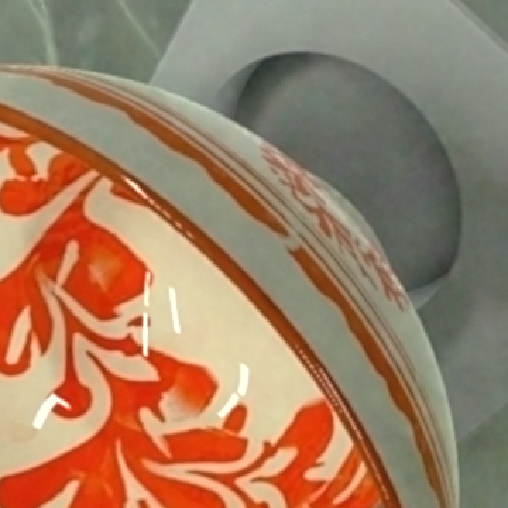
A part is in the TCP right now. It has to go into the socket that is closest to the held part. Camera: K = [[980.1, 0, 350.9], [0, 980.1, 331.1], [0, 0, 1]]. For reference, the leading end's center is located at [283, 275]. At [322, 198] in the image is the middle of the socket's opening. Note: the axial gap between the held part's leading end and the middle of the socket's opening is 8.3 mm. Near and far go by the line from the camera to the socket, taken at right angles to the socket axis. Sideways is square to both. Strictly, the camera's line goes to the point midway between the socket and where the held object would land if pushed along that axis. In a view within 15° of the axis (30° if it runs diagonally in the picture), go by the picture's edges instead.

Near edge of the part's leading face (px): [359, 208]
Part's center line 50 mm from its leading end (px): [109, 432]
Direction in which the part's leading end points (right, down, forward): [0.47, -0.51, 0.73]
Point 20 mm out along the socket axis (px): [269, 245]
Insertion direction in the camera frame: [0.43, -0.50, 0.76]
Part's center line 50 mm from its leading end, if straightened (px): [120, 431]
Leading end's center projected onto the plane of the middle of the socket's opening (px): [304, 256]
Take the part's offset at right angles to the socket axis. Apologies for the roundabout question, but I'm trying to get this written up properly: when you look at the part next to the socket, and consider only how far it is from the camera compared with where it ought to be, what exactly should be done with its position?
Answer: Move it closer to the camera
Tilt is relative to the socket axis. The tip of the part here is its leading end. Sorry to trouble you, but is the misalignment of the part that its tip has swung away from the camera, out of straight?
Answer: No
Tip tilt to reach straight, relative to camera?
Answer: 3° away from the camera.
